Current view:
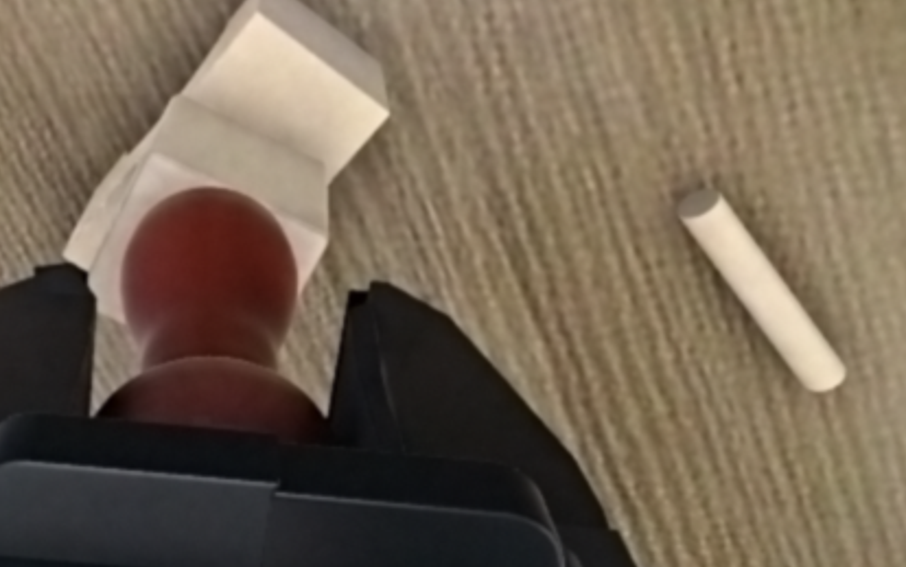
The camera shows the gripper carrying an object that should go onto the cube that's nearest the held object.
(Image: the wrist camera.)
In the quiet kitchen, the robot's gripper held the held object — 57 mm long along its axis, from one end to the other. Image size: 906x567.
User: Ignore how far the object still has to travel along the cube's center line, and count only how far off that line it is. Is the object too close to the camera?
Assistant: Yes.
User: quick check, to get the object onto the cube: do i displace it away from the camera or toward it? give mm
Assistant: away from the camera, 5 mm
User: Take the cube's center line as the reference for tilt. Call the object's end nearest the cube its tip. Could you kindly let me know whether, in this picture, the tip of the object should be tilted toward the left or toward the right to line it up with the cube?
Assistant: The tip should be tilted toward the right.
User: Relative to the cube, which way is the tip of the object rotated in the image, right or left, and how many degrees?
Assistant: Left, 6 degrees
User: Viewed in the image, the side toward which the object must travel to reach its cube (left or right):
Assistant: Left
